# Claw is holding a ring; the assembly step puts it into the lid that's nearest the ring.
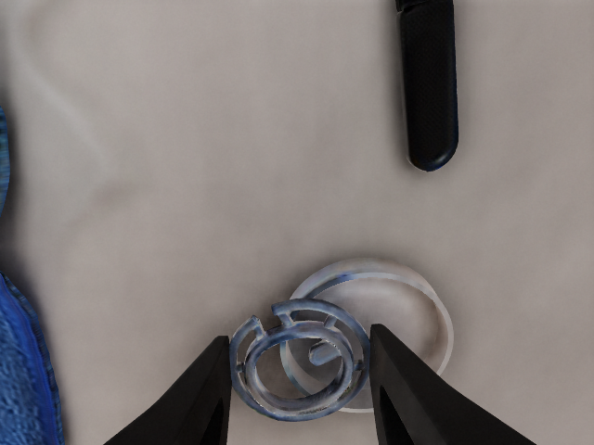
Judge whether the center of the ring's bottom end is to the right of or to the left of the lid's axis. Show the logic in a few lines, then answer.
Leading end at (297, 359), lid at (366, 348)
Gap along the axis ≈ 3.1 mm
Pushed straight in, it lands at (296, 351)
Its miss has a component of 69.7 px to the left
Scale that way ≈ 3.65 px/mm
Offset = 69.7 / 3.65 = 19.1 mm
=> left

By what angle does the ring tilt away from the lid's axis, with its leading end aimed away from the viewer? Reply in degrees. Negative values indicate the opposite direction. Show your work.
Leading end at (297, 359)
10 mm back along its center line: (297, 387)
If it were straight, that would be at (297, 387)
The difference has a component of 0.4 px toward the viewer
At about 3.15 px/mm, that's 0.4 / 3.15 = 0.1 mm
Its back end leans asin(0.1 / 10) = 1° that way, so its leading end points away from the viewer
=> 1

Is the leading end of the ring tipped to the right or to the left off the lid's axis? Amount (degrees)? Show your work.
Leading end at (297, 359)
10 mm back along its center line: (297, 387)
If it were straight, that would be at (297, 387)
The difference has a component of 0.1 px to the left
At about 4.06 px/mm, that's 0.1 / 4.06 = 0.0 mm
Its back end leans asin(0.0 / 10) = 0° that way
=> 0 deg
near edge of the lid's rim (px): (359, 277)
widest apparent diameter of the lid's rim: 163 px
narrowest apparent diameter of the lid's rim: 130 px
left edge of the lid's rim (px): (286, 358)
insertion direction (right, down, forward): [-0.02, -0.39, 0.92]
